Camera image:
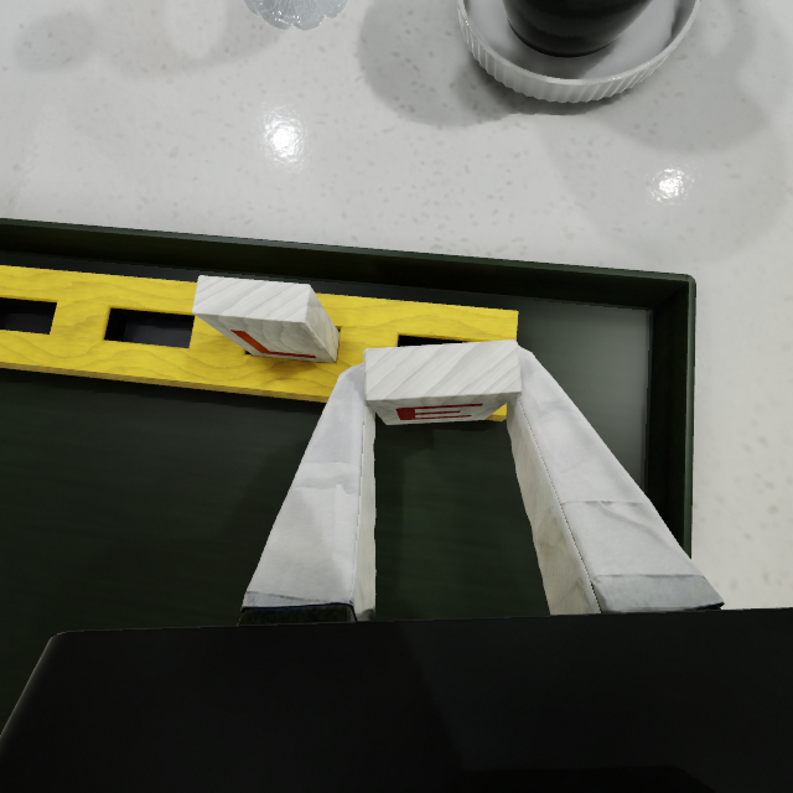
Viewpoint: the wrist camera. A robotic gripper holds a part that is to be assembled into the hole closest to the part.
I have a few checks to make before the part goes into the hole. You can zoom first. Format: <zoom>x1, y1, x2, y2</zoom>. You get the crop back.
<zoom>300, 280, 590, 570</zoom>
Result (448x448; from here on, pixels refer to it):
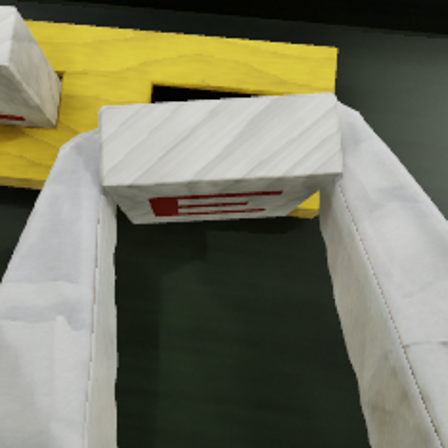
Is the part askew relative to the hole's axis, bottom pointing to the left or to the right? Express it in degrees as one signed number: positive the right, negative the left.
-1
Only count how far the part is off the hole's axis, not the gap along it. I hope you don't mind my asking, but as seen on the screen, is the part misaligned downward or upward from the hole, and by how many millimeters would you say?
Downward, 20.4 mm
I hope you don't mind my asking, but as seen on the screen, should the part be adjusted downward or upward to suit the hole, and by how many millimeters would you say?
Upward, 20.4 mm
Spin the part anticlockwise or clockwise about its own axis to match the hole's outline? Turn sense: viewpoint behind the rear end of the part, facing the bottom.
clockwise
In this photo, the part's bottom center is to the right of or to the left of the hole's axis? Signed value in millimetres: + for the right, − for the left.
-4.1
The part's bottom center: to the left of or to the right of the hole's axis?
left
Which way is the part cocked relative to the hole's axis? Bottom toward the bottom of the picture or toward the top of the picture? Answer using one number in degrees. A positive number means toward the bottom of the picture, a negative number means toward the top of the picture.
-1
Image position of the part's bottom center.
(207, 193)
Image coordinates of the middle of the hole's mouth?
(222, 116)
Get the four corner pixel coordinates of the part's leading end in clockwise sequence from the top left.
(128, 170), (283, 161), (288, 216), (131, 224)
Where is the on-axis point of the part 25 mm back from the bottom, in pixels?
(211, 174)
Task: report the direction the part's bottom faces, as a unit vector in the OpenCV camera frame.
[0.05, 0.15, 0.99]
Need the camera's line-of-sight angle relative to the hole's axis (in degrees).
15°
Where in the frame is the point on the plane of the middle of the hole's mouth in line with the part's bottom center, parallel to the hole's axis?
(206, 201)
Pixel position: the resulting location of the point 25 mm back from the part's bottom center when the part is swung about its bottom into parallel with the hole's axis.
(210, 173)
